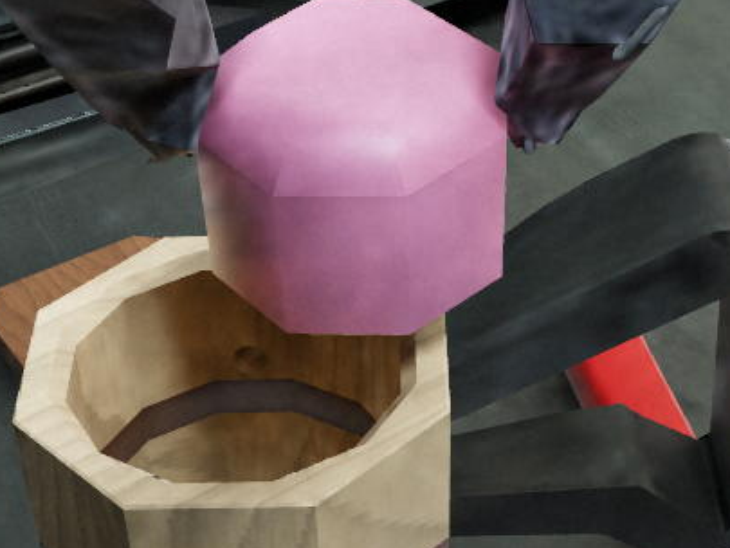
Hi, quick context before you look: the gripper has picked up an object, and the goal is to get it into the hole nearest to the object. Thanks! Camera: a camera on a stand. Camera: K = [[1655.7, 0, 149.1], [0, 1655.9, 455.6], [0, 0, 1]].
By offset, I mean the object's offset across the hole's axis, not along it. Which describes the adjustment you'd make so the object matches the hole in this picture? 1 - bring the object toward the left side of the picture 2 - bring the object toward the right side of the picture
1

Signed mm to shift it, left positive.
13.3 mm

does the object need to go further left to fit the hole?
yes

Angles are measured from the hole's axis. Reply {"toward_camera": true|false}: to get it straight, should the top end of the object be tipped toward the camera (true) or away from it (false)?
{"toward_camera": false}

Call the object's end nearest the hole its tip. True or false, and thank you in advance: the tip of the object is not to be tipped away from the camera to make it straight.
True

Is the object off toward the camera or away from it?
away

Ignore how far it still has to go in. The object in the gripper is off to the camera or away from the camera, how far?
Away from the camera, 4.6 mm.
